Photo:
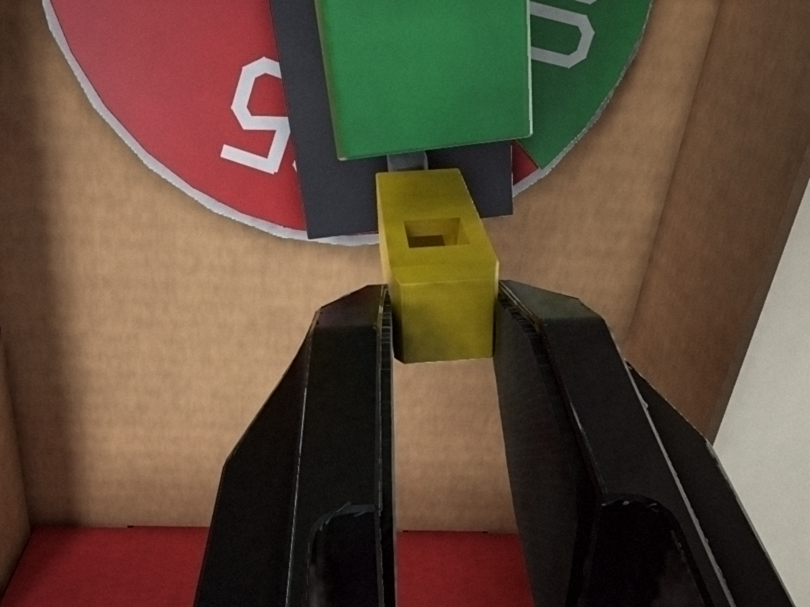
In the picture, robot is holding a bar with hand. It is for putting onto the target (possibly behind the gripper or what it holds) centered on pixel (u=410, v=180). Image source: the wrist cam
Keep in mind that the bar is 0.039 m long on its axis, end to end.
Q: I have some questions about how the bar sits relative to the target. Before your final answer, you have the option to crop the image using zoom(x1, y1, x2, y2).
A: zoom(310, 150, 480, 320)
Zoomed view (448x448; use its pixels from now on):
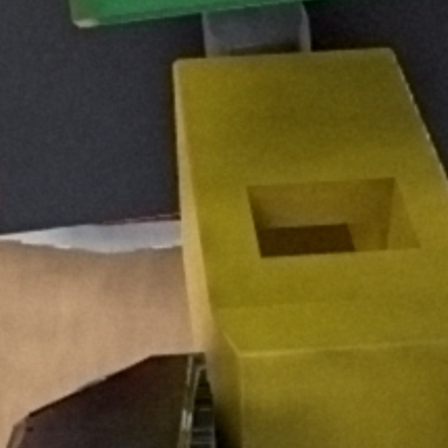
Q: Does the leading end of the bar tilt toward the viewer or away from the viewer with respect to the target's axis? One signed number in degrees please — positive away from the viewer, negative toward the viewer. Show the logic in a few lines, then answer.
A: If it were straight, the bar would be seen about 22° from end-on
It's seen about 23° from end-on
Its tail end leans 23 - 22 = 1° away from the viewer, so its leading end points toward the viewer
Final answer: -1
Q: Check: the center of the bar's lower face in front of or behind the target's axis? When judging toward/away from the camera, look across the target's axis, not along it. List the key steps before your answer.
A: Leading end at [285, 154], target at [265, 78]
Gap along the axis ≈ 2.2 mm
Pushed straight on, it lands at [281, 142]
Its miss has a component of 66.2 px away from the viewer
Scale that way ≈ 14.38 px/mm
Offset = 66.2 / 14.38 = 4.6 mm
Final answer: Behind
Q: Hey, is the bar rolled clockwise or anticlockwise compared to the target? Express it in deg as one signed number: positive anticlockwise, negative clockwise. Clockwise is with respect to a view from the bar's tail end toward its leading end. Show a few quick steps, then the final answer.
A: Across its leading end, its midline runs from [178, 161] to [392, 148]
Matched to the target, that would run from [178, 167] to [391, 142]
So it's rolled about 3° clockwise
Final answer: -3
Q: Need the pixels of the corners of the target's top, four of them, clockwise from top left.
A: [217, 41], [306, 30], [313, 115], [225, 125]
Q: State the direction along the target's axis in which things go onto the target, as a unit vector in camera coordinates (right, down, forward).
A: [-0.09, -0.47, 0.88]
